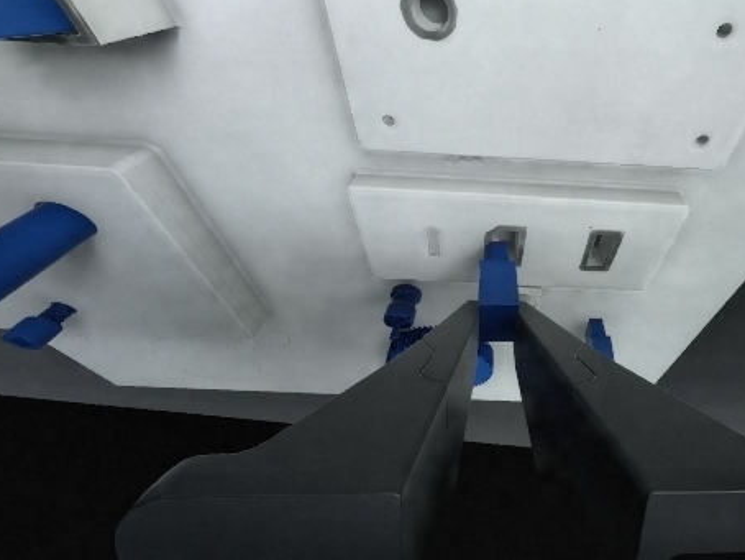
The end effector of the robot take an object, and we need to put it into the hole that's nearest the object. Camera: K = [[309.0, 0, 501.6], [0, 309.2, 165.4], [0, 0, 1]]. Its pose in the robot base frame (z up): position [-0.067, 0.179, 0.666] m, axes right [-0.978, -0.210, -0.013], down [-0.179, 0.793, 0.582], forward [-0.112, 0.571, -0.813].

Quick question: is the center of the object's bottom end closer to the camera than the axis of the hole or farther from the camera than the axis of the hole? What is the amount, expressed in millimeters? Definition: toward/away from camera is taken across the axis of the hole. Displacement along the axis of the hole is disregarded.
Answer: 4 mm farther

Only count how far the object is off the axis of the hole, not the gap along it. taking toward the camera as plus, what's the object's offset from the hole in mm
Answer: -4 mm

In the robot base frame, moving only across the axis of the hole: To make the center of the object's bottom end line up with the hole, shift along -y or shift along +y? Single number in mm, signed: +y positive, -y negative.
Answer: -4

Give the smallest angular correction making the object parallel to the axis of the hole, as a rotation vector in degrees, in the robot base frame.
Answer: [-2, 3, 0]

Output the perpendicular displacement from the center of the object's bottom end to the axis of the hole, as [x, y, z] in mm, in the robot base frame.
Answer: [-2.6, -4.4, 0.0]

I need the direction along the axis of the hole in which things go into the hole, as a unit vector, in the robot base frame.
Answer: [0.00, 0.00, -1.00]

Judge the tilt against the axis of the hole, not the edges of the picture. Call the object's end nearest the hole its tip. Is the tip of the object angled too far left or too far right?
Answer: Too far left

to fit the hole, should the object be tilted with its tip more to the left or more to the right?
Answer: right

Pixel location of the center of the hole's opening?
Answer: [504, 247]

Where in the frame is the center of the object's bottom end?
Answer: [495, 256]

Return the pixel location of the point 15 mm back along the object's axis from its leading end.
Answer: [496, 291]

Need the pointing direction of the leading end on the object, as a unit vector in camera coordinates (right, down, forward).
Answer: [-0.04, -0.55, 0.83]

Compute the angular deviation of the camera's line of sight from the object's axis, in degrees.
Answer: 50.0

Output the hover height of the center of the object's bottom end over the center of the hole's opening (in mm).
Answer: 2

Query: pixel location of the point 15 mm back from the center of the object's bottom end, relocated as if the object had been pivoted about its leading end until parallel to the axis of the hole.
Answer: [493, 292]

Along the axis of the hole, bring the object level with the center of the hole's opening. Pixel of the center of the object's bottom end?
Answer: [495, 253]
